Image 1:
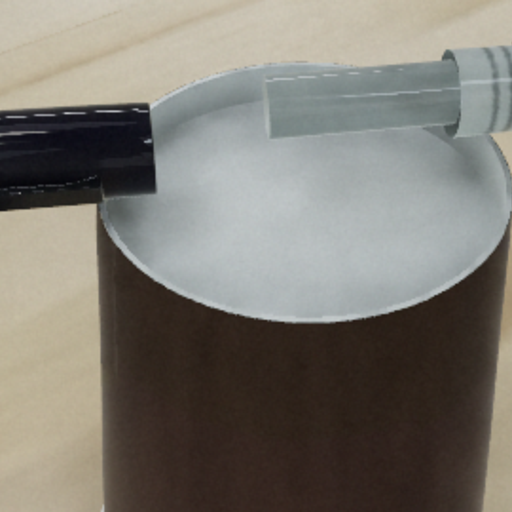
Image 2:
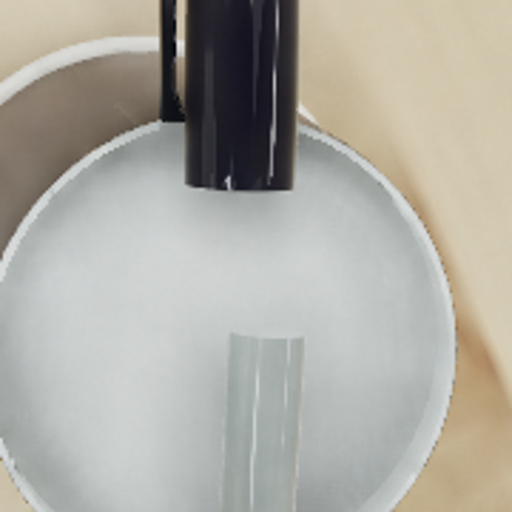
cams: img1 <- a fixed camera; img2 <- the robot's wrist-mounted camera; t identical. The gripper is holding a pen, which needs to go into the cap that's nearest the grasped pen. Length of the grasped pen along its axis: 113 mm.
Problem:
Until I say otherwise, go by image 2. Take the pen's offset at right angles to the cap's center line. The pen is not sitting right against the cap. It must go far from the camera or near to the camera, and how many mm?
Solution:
Far from the camera, by 3 mm.
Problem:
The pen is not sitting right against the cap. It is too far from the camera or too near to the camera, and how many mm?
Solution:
Too near to the camera, by 3 mm.
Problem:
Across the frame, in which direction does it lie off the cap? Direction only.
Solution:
right
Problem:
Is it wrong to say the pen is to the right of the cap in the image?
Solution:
No
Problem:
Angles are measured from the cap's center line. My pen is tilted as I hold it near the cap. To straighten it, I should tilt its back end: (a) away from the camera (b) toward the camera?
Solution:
a
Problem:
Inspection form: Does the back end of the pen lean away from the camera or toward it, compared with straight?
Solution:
The back end leans 2° toward the camera.
